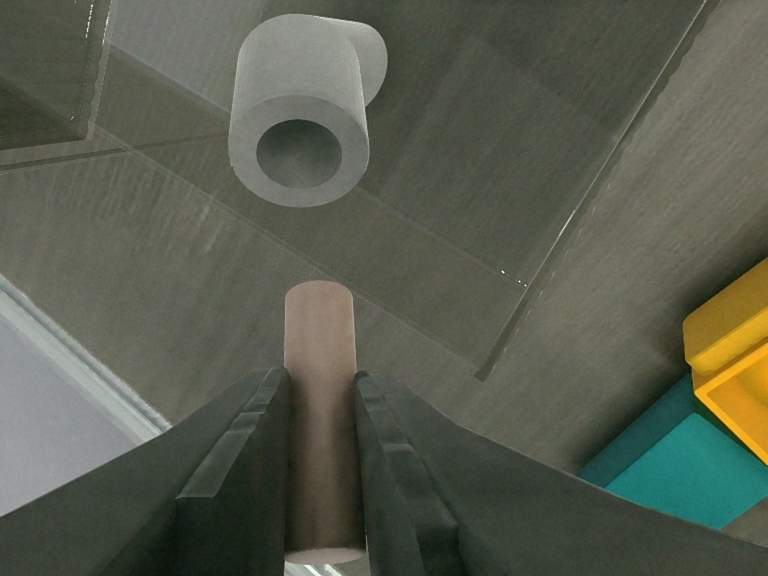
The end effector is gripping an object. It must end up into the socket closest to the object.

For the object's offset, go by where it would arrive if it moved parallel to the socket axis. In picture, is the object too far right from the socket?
Yes
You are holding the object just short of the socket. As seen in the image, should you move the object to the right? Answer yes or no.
No
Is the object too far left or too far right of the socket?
right
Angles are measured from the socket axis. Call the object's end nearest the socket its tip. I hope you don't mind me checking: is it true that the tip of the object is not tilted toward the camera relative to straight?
No
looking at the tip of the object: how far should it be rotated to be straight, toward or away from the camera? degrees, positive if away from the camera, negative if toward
+6°
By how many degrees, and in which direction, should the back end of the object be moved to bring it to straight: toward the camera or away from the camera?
6°, toward the camera
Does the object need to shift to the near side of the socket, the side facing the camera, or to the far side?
near
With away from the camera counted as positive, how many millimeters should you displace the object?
-10.3 mm
